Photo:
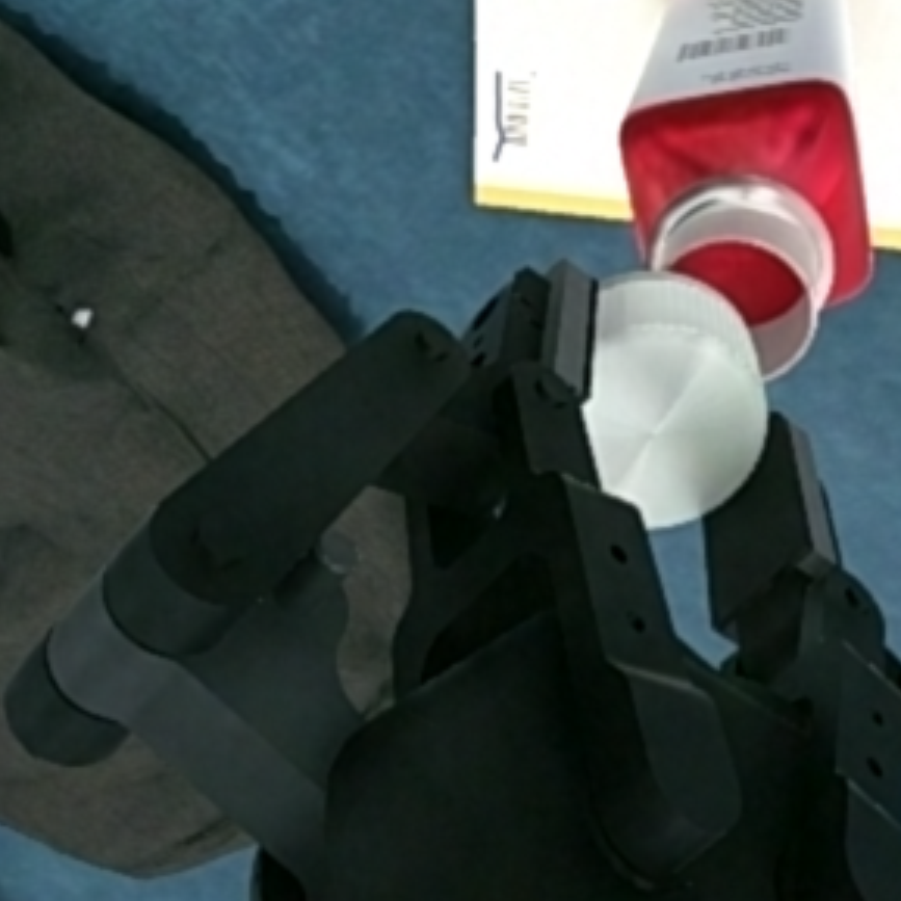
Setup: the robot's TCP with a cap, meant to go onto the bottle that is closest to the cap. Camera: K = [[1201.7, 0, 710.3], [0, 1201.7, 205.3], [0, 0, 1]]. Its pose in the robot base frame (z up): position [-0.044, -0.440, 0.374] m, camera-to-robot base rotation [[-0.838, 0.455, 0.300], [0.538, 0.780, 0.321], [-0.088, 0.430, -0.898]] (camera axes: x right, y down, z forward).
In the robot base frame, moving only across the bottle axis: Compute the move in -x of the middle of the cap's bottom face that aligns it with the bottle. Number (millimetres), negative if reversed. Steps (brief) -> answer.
Move right ≈ 14.2 mm, along [-0.74, 0.68, 0.00]
Move away from the camera ≈ -1.0 mm, along [0.68, 0.74, 0.00]
x: 14.2 × -0.74 + -1.0 × 0.68 = -11.2 mm
Final answer: 11.2

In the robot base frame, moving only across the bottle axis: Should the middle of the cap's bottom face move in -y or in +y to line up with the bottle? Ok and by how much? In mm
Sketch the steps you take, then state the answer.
Move right ≈ 14.2 mm, along [-0.74, 0.68, 0.00]
Move away from the camera ≈ -1.0 mm, along [0.68, 0.74, 0.00]
y: 14.2 × 0.68 + -1.0 × 0.74 = 8.9 mm
Final answer: +y, 8.9 mm

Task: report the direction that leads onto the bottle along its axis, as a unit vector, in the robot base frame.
[0.00, 0.00, -1.00]

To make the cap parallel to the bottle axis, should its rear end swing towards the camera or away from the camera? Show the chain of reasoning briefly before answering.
Leading end at (644, 373)
10 mm back along its center line: (649, 401)
If it were straight, that would be at (636, 404)
The difference has a component of 4.8 px towards the camera
At about 4.71 px/mm, that's 4.8 / 4.71 = 1.0 mm
Its rear end leans asin(1.0 / 10) = 6° that way, so its leading end points away from the camera
Final answer: away

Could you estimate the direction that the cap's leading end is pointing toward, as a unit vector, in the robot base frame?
[0.22, -0.06, -0.97]

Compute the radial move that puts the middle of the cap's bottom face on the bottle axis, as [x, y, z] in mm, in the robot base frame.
[-11.1, 8.8, 0.0]
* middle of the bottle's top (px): (731, 314)
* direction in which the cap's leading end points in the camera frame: [-0.13, -0.37, 0.92]
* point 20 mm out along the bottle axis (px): (723, 369)
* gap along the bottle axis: 24.6 mm
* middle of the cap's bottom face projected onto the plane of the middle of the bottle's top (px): (661, 305)
